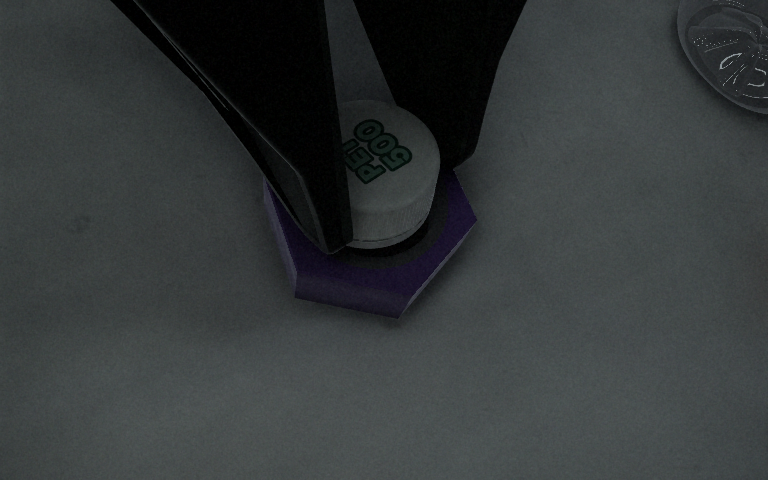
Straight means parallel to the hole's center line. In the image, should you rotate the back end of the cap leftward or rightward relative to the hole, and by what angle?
Rightward, 6°
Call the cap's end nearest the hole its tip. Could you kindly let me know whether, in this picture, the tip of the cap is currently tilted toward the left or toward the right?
The tip is tilted toward the right.
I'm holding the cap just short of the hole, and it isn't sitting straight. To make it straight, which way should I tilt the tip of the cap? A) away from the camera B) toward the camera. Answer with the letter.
A
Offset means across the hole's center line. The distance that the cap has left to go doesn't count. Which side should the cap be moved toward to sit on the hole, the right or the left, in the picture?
right
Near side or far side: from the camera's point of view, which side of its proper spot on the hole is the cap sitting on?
Near side
